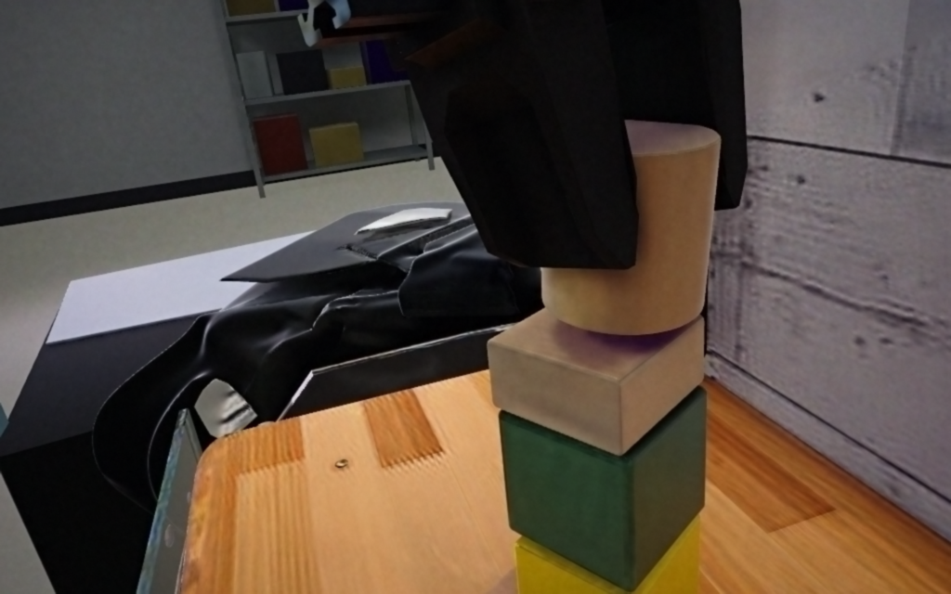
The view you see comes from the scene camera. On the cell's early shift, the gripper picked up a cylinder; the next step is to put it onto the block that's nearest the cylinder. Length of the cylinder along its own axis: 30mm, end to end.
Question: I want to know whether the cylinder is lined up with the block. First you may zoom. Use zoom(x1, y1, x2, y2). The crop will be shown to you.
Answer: zoom(380, 0, 850, 470)
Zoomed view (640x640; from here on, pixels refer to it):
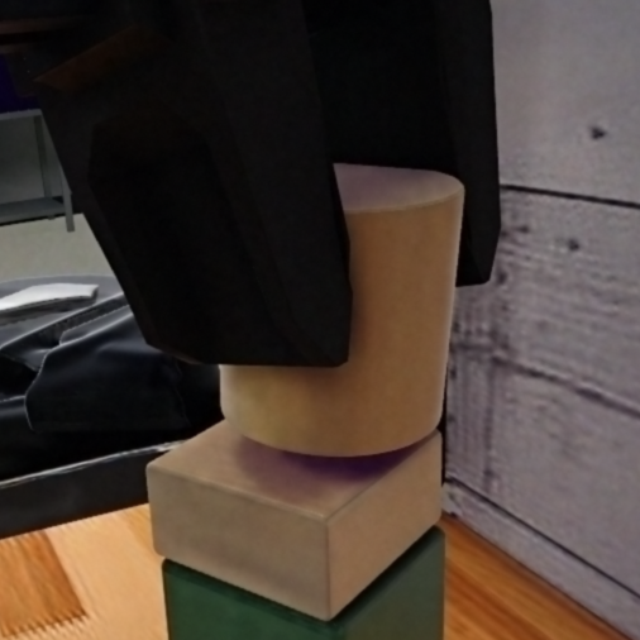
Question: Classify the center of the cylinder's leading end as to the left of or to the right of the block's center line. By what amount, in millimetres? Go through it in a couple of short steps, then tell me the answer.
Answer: Leading end at [328, 407], block at [292, 444]
Gap along the axis ≈ 4.6 mm
Pushed straight on, it lands at [329, 438]
Its miss has a component of 36.6 px to the right
Scale that way ≈ 7.45 px/mm
Offset = 36.6 / 7.45 = 4.9 mm
=> 4.9 mm right
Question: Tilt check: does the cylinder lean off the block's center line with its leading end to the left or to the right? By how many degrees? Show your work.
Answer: Leading end at [328, 407]
30 mm back along its center line: [338, 183]
If it were straight, that would be at [322, 182]
The difference has a component of 15.6 px to the right
At about 8.42 px/mm, that's 15.6 / 8.42 = 1.9 mm
Its tail end leans asin(1.9 / 30) = 4° that way, so its leading end points to the left
=> 4° left
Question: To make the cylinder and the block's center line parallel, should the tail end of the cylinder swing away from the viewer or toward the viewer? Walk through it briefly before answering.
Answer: If it were straight, the cylinder would be seen about 67° from end-on
It's seen about 65° from end-on
Its tail end leans 67 - 65 = 2° toward the viewer, so its leading end points away from the viewer
=> Away
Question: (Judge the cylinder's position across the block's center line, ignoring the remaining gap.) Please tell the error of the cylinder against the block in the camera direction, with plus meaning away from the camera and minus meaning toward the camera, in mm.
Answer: +1.6 mm
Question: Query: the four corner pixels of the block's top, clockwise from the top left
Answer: [140, 461], [267, 390], [445, 427], [327, 519]
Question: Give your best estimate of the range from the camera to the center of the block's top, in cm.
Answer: 12.3 cm
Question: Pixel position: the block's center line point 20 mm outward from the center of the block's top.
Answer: [286, 303]
